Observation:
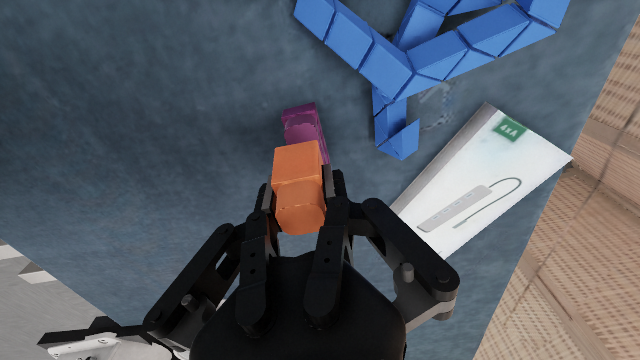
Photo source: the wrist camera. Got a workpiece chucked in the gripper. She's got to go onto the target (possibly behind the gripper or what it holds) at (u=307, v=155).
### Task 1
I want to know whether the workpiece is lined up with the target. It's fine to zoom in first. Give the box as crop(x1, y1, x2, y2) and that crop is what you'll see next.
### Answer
crop(200, 70, 370, 240)
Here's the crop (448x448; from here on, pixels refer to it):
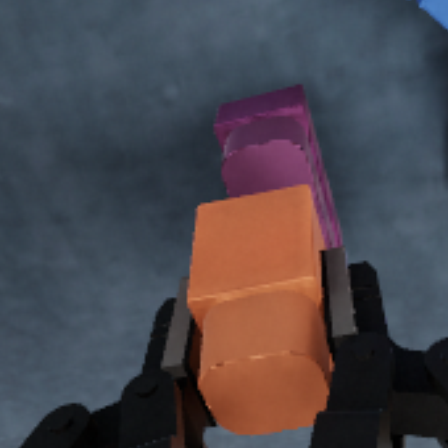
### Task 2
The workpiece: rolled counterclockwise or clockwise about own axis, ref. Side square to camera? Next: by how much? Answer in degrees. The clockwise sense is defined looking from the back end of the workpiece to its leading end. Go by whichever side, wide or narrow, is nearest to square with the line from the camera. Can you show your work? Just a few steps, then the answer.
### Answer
Across its leading end, its midline runs from (230, 287) to (331, 267)
Square to the camera, that would run from (228, 278) to (332, 275)
So it's rolled about 13° counterclockwise
Final answer: Counterclockwise, 13°
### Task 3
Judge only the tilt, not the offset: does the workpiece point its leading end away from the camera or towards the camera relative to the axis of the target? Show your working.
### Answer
Leading end at (280, 277)
50 mm back along its center line: (284, 414)
If it were straight, that would be at (277, 398)
The difference has a component of 17.5 px away from the camera
At about 2.85 px/mm, that's 17.5 / 2.85 = 6.1 mm
Its back end leans asin(6.1 / 50) = 7° that way, so its leading end points towards the camera
Final answer: Towards
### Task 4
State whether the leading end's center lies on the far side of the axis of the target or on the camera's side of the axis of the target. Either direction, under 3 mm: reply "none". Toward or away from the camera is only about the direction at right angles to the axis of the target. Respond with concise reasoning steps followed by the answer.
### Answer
Leading end at (280, 277), target at (282, 224)
Gap along the axis ≈ 30.8 mm
Pushed straight on, it lands at (281, 223)
Its miss has a component of 0.9 px towards the camera
Scale that way ≈ 2.54 px/mm
Offset = 0.9 / 2.54 = 0.4 mm
Final answer: none
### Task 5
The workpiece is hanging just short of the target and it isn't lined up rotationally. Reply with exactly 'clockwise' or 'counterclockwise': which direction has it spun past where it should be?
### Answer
clockwise
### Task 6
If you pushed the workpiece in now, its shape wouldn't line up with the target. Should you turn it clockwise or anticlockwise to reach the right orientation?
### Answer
Turn it anticlockwise.
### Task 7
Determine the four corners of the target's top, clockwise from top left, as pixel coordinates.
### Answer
(212, 154), (301, 133), (343, 285), (266, 301)
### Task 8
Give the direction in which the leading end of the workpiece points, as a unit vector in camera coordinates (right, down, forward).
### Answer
[-0.06, -0.69, 0.72]
